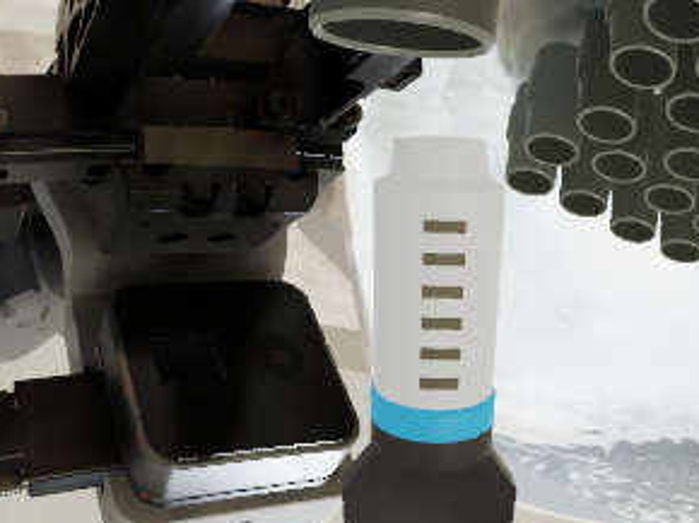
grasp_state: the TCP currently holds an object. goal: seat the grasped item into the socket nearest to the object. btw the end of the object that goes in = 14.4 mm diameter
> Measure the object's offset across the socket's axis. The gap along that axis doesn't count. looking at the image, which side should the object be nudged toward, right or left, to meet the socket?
left
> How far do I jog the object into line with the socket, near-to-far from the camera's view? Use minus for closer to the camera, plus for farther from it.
+3.8 mm
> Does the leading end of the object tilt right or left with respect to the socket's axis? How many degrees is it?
left, 6°
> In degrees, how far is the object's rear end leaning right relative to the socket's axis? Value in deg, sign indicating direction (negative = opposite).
6
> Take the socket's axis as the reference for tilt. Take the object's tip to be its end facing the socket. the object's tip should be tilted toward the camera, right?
no
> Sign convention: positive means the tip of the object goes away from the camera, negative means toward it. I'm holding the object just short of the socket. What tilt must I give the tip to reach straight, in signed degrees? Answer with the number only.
9
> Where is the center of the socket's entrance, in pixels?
x=401, y=39
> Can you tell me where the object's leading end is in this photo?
x=440, y=139
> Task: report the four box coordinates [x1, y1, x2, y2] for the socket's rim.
[318, 19, 484, 56]
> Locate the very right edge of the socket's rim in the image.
x=484, y=49
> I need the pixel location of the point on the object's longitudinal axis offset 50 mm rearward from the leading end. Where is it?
x=427, y=518
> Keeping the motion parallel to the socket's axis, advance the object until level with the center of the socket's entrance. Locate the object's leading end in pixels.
x=451, y=37
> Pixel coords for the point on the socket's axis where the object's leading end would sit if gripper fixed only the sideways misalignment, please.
x=390, y=136
